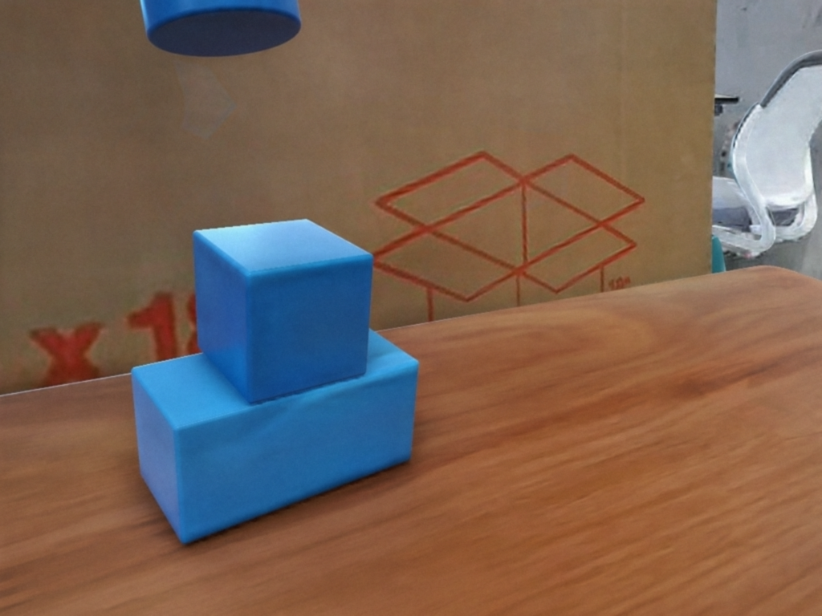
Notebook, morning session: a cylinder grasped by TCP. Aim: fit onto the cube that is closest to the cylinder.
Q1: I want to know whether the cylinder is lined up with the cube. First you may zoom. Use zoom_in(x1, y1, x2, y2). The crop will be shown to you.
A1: zoom_in(0, 0, 510, 510)
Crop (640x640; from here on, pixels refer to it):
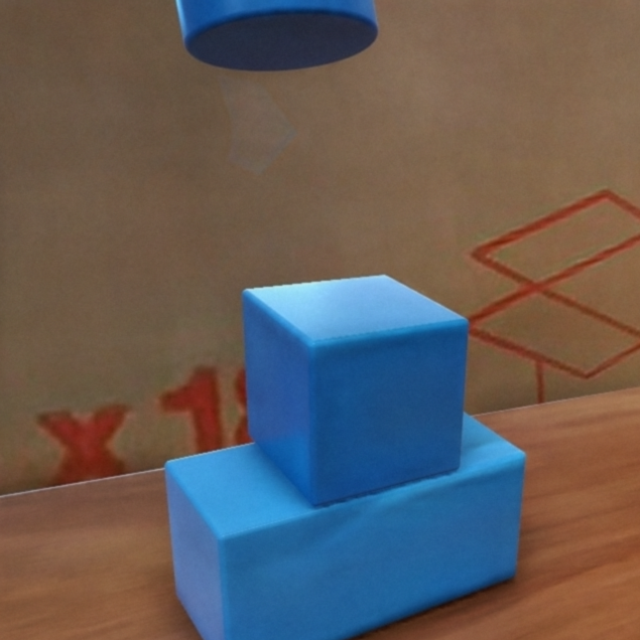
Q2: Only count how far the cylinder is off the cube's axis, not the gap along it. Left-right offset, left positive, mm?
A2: 10.7 mm
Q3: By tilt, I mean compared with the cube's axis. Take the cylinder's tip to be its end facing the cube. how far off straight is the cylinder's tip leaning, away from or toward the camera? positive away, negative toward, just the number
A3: -19°
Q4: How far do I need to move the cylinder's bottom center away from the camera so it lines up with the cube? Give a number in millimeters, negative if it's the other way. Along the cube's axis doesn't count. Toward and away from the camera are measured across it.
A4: -5.9
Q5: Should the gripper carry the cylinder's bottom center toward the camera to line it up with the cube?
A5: yes
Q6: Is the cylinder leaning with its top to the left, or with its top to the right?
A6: Top to the left
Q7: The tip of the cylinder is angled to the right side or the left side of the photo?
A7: It is angled to the right side.
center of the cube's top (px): (353, 303)
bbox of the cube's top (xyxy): [238, 273, 472, 343]
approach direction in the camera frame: [-0.08, 0.92, 0.38]
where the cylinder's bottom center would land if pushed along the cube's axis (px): (290, 292)
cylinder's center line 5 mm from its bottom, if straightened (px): (284, 10)
